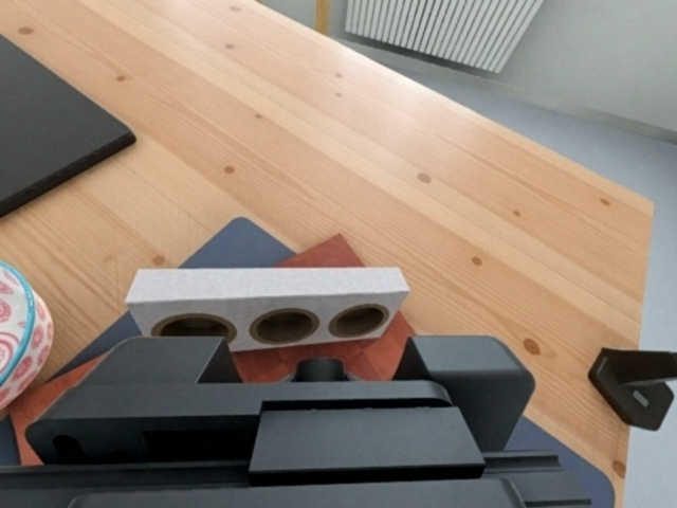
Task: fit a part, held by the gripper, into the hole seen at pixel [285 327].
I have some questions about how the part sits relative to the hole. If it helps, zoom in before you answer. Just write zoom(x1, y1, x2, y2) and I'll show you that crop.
zoom(200, 270, 380, 450)
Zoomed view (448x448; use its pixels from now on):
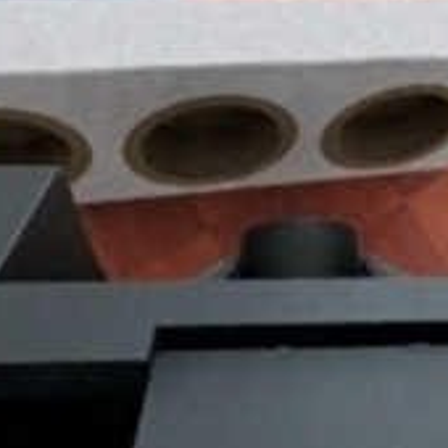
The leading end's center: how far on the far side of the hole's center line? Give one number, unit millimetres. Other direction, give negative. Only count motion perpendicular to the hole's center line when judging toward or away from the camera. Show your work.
Leading end at [300, 236], hole at [212, 144]
Gap along the axis ≈ 23.2 mm
Pushed straight in, it lands at [286, 149]
Its miss has a component of 17.3 px farther from the camera
Scale that way ≈ 1.97 px/mm
Offset = 17.3 / 1.97 = 8.8 mm
Answer: +8.8
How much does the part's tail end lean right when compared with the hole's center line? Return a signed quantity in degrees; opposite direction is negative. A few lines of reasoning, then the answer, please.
Leading end at [300, 236]
10 mm back along its center line: [300, 282]
If it were straight, that would be at [308, 279]
The difference has a component of 7.8 px left
At about 4.42 px/mm, that's 7.8 / 4.42 = 1.8 mm
Its tail end leans asin(1.8 / 10) = 10° that way, so its leading end points right
Answer: -10
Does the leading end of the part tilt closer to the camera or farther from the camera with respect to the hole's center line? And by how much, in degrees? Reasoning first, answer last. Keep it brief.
If it were straight, the part would be seen about 69° from end-on
It's seen about 74° from end-on
Its tail end leans 74 - 69 = 5° farther from the camera, so its leading end points closer to the camera
Answer: closer, 5°
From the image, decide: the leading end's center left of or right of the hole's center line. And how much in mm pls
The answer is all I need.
right, 18.2 mm
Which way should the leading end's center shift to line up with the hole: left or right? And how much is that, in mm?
left, 18.2 mm
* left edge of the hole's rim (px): [141, 156]
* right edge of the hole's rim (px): [281, 132]
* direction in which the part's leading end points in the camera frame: [-0.03, -0.78, 0.63]
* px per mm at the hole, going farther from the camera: 2.1
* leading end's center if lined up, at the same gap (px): [220, 236]
